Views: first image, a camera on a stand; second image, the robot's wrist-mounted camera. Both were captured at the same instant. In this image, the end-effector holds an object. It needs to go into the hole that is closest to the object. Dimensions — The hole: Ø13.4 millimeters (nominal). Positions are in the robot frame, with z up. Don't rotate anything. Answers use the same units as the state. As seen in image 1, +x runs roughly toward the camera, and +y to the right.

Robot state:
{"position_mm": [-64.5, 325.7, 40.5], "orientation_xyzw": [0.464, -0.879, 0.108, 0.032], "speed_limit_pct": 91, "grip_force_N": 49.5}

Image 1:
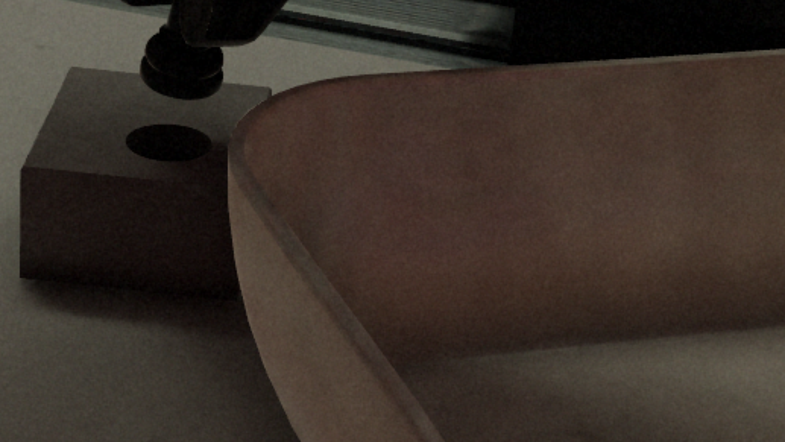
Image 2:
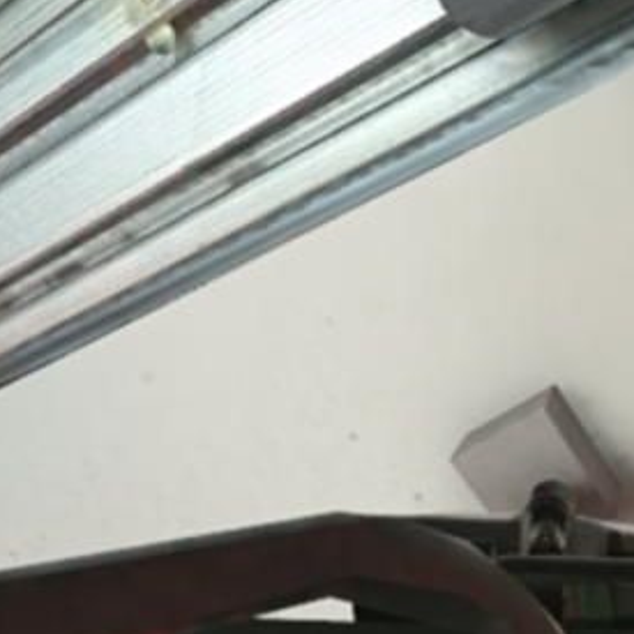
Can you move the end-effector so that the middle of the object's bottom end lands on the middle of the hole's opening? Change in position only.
[1.7, -1.1, -9.9]
